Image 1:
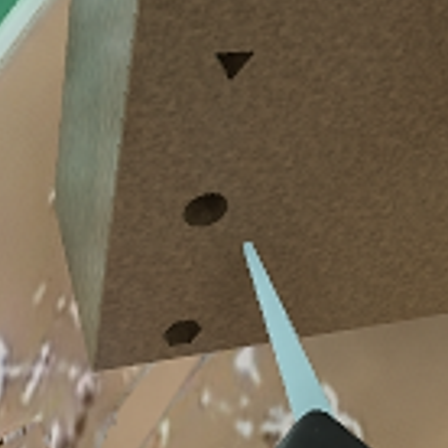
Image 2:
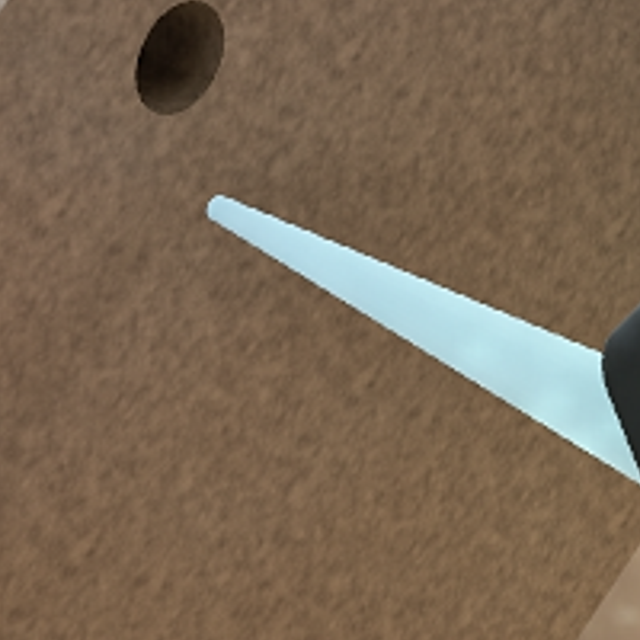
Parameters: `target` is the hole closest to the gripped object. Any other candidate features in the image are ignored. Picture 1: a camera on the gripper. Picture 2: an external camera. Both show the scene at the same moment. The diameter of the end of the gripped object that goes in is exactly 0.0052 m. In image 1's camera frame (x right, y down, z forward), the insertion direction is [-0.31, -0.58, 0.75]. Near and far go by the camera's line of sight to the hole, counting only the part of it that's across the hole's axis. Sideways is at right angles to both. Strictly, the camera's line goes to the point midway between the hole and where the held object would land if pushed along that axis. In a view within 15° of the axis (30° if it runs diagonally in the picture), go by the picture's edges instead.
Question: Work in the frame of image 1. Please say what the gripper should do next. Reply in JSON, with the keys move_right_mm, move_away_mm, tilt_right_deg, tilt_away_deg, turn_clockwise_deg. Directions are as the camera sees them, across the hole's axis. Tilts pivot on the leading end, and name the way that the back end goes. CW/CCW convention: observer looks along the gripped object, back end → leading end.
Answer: {"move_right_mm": -3.9, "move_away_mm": -7.1, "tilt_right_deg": 0, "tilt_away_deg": 0, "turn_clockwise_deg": 0}
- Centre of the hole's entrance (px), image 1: x=205, y=210
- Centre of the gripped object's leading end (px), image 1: x=247, y=245
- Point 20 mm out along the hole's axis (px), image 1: x=246, y=323
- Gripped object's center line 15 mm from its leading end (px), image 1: x=280, y=329
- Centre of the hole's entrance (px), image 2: x=180, y=57
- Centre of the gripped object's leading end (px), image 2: x=216, y=206
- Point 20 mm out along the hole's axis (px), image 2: x=445, y=183
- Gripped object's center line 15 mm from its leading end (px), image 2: x=411, y=307
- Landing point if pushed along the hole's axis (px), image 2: x=179, y=188
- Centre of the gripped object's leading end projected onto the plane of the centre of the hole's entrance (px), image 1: x=241, y=229
